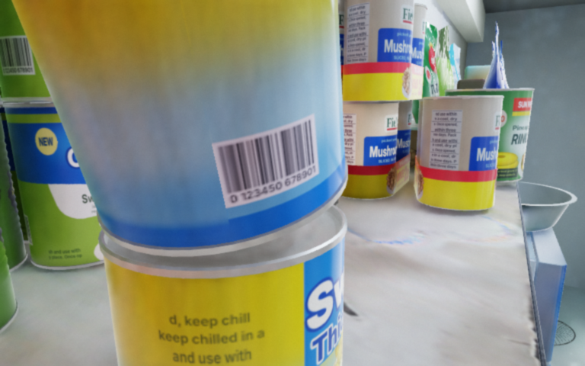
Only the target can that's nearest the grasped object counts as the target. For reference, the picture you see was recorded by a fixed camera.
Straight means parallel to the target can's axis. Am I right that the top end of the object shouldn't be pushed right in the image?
No
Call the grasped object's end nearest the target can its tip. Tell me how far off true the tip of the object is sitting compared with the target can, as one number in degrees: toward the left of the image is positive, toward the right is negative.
-8°
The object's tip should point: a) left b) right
a
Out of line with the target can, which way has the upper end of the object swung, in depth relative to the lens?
Toward the lens
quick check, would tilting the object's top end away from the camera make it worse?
no
